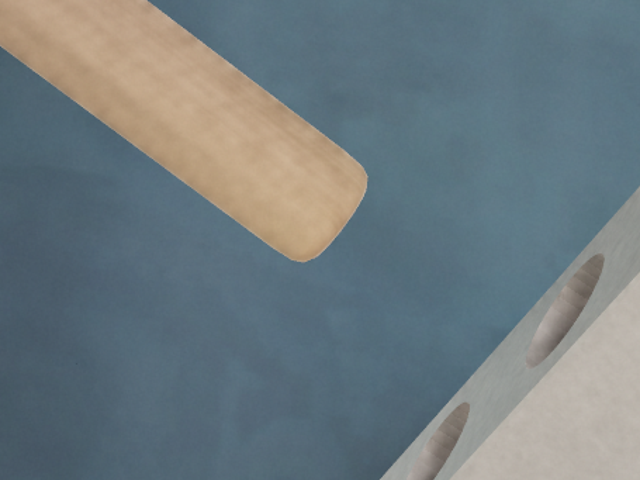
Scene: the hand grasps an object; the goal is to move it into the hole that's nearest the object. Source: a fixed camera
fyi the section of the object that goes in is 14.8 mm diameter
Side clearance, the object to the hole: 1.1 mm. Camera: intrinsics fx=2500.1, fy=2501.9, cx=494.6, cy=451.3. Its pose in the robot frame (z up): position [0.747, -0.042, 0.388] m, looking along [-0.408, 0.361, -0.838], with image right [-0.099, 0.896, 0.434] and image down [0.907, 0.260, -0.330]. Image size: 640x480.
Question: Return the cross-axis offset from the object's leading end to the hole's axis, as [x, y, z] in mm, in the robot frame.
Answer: [-4.8, 1.6, 3.3]

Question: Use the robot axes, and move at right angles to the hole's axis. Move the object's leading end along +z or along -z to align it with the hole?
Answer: +z

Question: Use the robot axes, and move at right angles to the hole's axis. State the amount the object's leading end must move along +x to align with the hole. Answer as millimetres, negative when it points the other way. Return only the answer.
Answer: -5

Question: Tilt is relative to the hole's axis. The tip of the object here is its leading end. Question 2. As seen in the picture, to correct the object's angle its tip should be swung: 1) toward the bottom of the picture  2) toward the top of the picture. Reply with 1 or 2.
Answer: 2

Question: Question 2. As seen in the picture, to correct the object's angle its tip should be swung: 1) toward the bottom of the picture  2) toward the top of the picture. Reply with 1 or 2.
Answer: 2

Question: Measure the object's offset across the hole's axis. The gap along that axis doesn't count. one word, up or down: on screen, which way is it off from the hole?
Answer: down

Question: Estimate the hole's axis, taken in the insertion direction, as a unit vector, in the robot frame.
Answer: [0.31, 0.95, 0.00]
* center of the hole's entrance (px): [564, 311]
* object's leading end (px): [339, 222]
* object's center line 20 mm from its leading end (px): [207, 123]
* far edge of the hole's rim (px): [552, 303]
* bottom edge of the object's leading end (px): [305, 268]
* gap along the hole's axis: 30 mm
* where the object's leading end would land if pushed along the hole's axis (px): [537, 351]
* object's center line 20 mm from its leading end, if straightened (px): [201, 132]
